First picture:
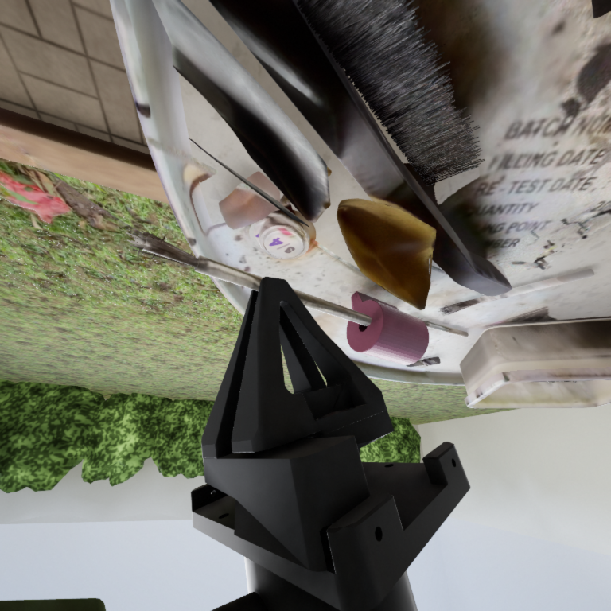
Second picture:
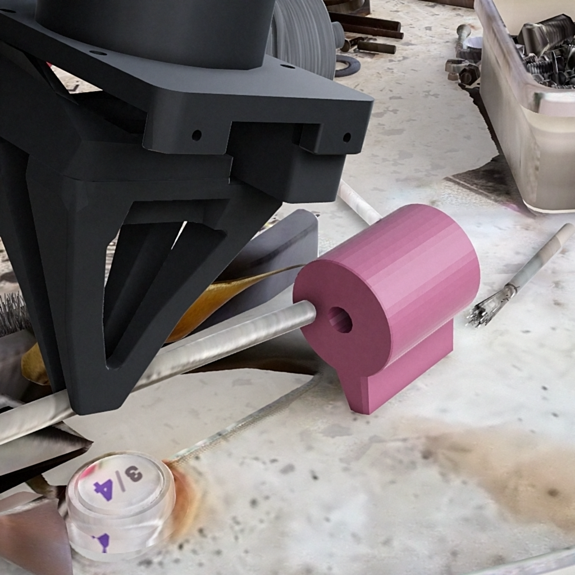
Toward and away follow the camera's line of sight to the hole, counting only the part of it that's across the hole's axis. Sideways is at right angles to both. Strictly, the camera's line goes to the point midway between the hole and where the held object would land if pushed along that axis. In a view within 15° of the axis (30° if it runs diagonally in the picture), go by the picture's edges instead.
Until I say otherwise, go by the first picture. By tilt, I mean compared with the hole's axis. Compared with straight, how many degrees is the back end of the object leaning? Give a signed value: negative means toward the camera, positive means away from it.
-11°
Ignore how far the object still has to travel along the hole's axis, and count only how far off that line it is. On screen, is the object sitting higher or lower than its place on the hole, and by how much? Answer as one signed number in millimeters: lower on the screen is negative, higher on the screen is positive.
+4.2 mm
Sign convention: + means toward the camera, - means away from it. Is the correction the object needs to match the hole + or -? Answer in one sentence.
The correction is -.
